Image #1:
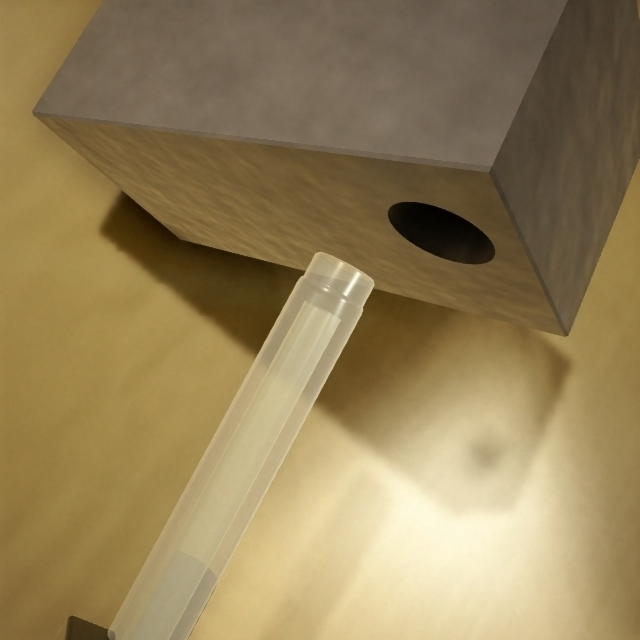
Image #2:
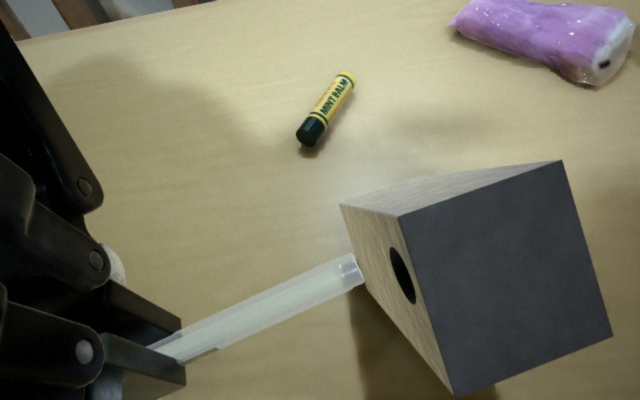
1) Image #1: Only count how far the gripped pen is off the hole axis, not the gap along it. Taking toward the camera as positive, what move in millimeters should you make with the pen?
2.5 mm

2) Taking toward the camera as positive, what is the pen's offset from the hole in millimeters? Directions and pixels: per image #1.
-2.5 mm

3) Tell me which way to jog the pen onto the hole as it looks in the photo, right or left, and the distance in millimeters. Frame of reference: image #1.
Right, 10.0 millimeters

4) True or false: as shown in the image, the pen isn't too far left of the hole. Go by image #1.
False

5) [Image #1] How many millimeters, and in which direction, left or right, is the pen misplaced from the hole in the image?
10.0 mm, left

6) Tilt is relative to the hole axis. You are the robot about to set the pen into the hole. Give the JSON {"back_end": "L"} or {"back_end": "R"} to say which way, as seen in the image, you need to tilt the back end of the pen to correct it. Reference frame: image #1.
{"back_end": "R"}

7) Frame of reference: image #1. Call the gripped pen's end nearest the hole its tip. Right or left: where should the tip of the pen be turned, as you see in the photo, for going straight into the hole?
left

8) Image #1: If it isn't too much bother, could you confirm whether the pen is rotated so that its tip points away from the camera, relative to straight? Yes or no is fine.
No
